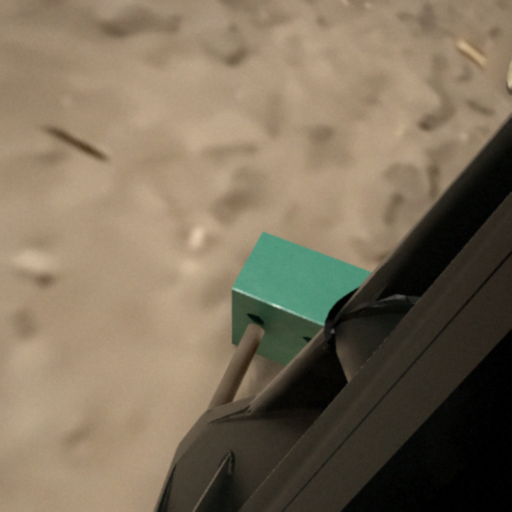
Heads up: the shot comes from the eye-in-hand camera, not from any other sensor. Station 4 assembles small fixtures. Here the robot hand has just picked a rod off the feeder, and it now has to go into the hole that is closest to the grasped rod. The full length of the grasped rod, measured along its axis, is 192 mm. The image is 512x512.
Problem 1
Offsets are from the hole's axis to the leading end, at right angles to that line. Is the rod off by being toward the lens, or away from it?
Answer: Away from the lens, 3 mm.

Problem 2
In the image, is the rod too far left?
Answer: No

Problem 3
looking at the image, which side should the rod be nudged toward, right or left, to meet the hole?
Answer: left
